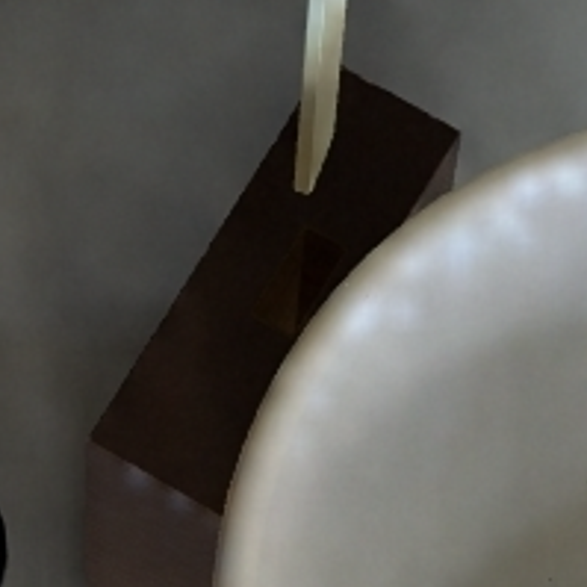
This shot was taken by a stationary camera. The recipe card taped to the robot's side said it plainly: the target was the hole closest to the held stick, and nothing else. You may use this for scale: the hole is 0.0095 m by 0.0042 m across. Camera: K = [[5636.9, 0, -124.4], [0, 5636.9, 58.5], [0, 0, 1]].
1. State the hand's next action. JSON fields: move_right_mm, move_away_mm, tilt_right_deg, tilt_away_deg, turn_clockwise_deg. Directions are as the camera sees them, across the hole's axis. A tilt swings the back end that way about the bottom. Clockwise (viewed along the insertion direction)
{"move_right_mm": -0.3, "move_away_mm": -5.2, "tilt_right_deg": 0, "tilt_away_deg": 0, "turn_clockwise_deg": 10}
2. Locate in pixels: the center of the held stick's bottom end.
[313, 165]
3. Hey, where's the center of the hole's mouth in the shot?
[299, 281]
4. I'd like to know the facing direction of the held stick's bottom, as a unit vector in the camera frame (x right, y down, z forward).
[0.04, 0.35, 0.93]
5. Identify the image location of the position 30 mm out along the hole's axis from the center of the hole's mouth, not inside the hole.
[309, 169]
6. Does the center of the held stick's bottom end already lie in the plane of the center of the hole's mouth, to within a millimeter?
No
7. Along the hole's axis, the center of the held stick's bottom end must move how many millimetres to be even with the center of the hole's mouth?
17 mm
